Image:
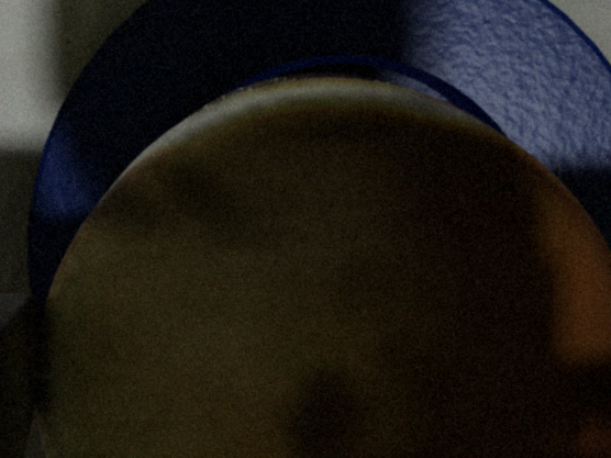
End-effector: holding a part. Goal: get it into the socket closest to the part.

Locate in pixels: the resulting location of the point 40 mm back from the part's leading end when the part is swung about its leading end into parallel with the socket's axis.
(315, 352)
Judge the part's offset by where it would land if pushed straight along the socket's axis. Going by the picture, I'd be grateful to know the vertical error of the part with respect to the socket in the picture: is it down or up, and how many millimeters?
Down, 2.3 mm
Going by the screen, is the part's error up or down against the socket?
The error is down on the screen.
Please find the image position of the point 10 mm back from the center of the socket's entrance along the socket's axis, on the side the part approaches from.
(342, 263)
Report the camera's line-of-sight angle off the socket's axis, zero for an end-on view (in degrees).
9°
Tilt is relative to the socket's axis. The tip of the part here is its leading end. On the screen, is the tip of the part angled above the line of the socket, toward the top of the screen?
Yes
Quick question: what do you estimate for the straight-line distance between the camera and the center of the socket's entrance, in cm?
16.0 cm
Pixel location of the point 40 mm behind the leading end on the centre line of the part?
(338, 403)
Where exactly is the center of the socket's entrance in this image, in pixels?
(342, 254)
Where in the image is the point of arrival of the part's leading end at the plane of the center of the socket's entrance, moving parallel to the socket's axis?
(321, 267)
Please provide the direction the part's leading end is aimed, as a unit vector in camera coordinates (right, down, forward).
[0.01, -0.17, 0.99]
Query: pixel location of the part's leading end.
(320, 286)
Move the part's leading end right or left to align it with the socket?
right
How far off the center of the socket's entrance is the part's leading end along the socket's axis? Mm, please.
Can't tell exactly when looking along the axis: about 6 to 22 mm. A side view would help.
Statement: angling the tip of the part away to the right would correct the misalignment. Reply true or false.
true
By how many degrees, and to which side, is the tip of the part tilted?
4° to the left
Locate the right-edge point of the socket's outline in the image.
(546, 257)
